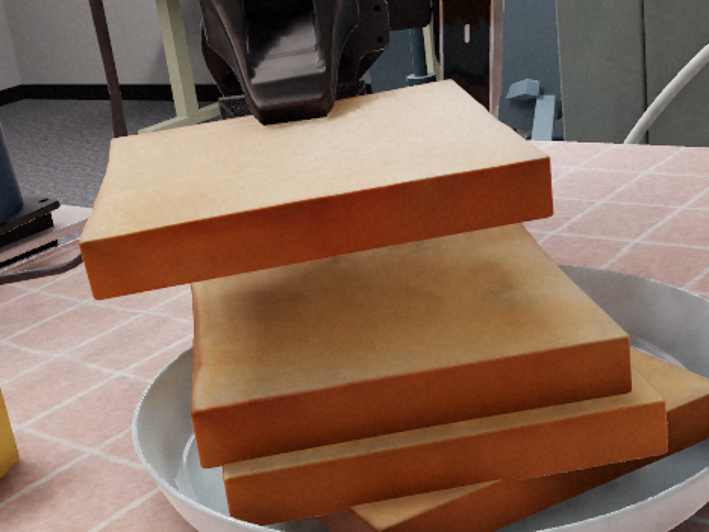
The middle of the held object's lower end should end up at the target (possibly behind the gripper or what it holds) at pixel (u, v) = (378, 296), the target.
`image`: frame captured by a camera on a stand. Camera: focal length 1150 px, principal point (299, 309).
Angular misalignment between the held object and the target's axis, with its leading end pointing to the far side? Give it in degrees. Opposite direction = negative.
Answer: 0
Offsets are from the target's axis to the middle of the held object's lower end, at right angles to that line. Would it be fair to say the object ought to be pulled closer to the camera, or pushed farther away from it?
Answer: pulled
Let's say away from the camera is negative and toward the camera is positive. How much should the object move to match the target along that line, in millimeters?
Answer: +4.6 mm
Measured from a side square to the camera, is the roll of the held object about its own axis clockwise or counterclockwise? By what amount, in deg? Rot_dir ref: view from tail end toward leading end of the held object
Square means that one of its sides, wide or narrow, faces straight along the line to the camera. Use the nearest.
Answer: Counterclockwise, 3°
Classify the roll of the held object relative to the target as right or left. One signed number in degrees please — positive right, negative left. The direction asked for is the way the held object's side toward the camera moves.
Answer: -1
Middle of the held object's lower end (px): (305, 198)
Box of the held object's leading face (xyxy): [93, 123, 557, 302]
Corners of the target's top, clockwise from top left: (187, 267), (512, 212), (637, 336), (190, 414)
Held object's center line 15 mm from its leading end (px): (297, 147)
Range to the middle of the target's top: 33.3 cm
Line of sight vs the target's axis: 69°
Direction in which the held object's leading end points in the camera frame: [0.16, 0.92, 0.36]
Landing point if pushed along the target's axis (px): (320, 299)
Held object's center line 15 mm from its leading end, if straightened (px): (297, 147)
